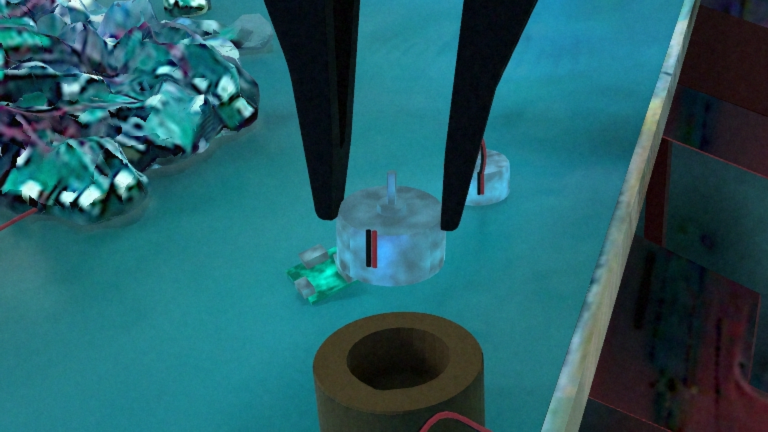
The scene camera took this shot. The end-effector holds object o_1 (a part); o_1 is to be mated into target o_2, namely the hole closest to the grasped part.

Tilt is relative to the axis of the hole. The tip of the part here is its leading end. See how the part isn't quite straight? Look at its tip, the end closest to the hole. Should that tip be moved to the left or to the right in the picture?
Right

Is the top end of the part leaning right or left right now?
Right

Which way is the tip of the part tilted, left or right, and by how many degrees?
Left, 4.0 degrees

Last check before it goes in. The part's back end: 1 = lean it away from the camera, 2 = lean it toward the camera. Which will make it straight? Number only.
1

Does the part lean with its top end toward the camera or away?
toward

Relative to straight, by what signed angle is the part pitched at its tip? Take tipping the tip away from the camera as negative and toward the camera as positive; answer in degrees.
-1.8°
